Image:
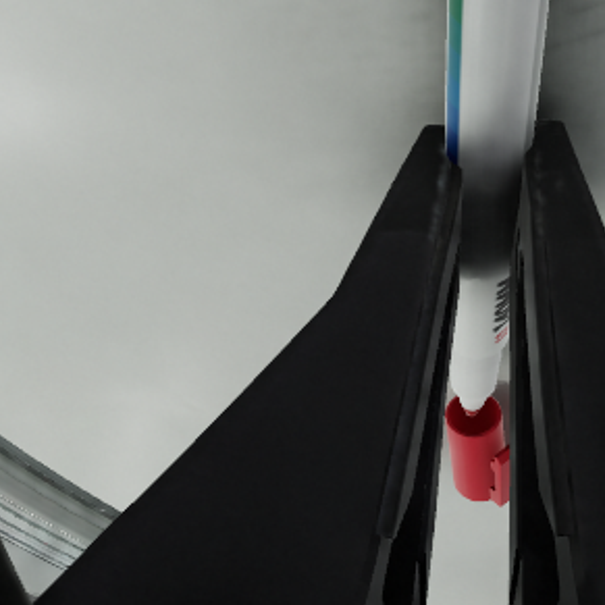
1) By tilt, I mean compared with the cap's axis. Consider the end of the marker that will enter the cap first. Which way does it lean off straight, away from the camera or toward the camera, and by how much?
Away from the camera, 2°
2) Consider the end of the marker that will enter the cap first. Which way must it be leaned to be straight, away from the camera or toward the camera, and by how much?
Toward the camera, 2°
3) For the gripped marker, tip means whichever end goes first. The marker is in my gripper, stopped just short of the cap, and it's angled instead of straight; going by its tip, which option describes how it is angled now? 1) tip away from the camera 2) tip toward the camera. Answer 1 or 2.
1
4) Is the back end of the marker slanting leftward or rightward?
It slants rightward.
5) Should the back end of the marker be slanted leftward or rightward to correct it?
It should be slanted leftward.
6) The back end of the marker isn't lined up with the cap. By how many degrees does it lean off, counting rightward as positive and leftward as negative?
+3°
